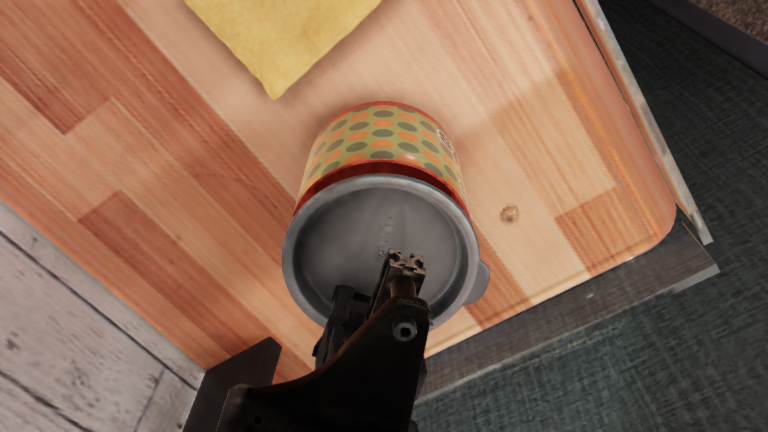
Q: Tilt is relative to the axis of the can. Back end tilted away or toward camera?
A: toward
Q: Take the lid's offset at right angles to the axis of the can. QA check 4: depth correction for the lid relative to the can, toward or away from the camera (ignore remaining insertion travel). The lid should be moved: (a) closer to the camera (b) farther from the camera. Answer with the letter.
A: a
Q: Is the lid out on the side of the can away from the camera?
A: Yes
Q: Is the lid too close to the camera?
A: No.
